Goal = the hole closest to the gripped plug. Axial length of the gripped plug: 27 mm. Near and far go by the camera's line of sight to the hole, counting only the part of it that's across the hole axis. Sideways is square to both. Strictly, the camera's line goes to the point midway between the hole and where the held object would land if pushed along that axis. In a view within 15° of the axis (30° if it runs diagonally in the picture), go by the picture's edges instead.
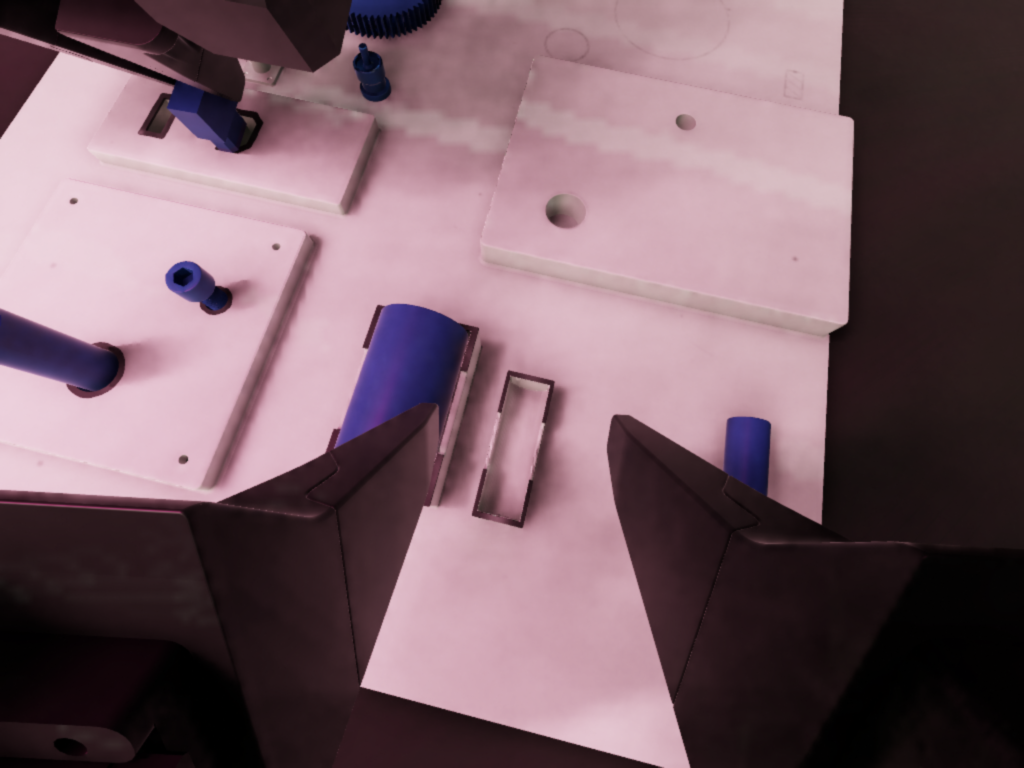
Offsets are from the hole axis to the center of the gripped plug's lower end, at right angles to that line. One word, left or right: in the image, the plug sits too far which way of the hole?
left
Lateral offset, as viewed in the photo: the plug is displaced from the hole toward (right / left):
Left
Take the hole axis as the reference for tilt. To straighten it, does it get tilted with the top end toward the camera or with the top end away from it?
Top away
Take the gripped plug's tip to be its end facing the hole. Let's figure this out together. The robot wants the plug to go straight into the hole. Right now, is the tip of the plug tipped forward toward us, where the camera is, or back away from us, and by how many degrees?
Back away from us, 4 degrees.
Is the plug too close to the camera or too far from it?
Too close
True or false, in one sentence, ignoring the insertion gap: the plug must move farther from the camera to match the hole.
True, it must move farther from the camera.
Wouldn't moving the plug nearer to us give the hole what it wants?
No
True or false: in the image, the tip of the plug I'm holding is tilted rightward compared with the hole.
True
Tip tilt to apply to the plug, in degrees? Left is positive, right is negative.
+6°
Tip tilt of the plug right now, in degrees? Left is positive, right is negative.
-6°
